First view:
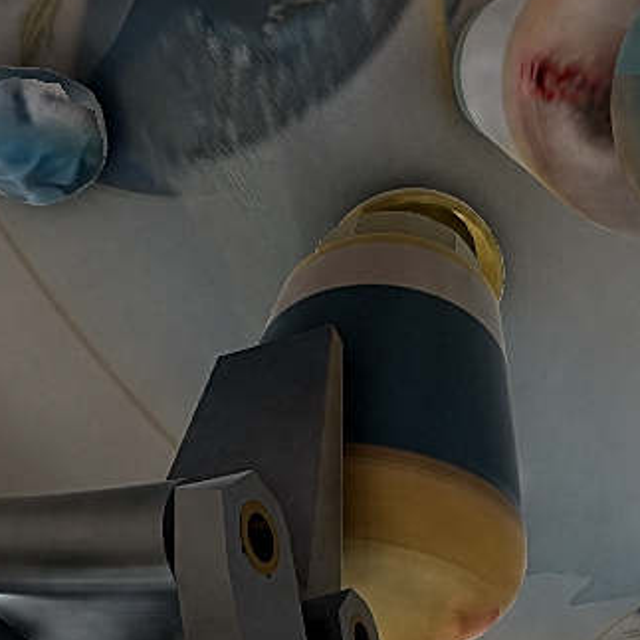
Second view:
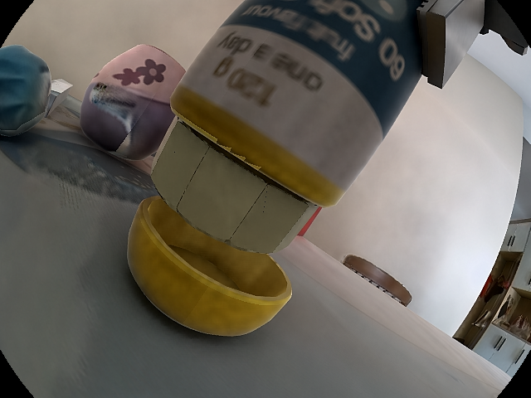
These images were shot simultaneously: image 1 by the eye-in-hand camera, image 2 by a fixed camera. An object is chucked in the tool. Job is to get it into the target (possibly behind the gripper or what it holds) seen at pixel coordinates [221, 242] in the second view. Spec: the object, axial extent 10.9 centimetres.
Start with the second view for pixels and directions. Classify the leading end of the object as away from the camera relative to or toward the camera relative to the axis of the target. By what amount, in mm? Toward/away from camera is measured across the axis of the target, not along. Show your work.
The second view: leading end at (221, 200), target at (221, 242)
The first view: leading end at (394, 285), target at (412, 283)
Let g be the gap along the axis, d the offset away from the second view's camera, and s the offset to the right in the second view
s ≈ -7.7 mm
In the second view it looks 12.1 mm out along the axis: 0.95 g + 0.32 d + 0.02 s = 12.1
In the first view it looks 0.1 mm out along the axis: 0.38 g - 0.78 d + 0.5 s = 0.1
Solving: g = 12.5 mm, d = 1.0 mm
Answer: 1.0 mm away
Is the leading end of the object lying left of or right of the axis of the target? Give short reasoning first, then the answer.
Leading end at (221, 200), target at (221, 242)
Gap along the axis ≈ 12.6 mm
Pushed straight in, it lands at (203, 229)
Its miss has a component of 21.5 px left
Scale that way ≈ 2.8 px/mm
Offset = 21.5 / 2.8 = 7.7 mm
Answer: Left
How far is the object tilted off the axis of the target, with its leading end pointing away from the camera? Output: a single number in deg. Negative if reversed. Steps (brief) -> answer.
If it were straight, the object would be seen about 81° from end-on
It's seen about 69° from end-on
Its tail end leans 81 - 69 = 12° toward the camera, so its leading end points away from the camera
Answer: 12
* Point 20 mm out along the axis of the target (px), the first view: (415, 308)
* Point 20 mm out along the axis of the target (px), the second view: (251, 194)
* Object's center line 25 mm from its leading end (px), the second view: (261, 139)
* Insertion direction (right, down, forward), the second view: [-0.55, 0.84, 0.04]
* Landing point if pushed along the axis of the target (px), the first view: (393, 271)
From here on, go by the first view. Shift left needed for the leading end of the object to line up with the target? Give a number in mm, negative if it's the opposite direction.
-6.1
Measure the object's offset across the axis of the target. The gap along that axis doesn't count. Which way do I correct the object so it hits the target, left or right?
right
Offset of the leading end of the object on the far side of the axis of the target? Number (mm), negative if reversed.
-4.9
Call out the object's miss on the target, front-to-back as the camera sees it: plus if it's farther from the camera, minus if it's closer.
-4.9 mm
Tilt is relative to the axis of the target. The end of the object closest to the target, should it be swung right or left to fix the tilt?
It should be swung left.
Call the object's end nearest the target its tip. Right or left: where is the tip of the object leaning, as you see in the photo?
right
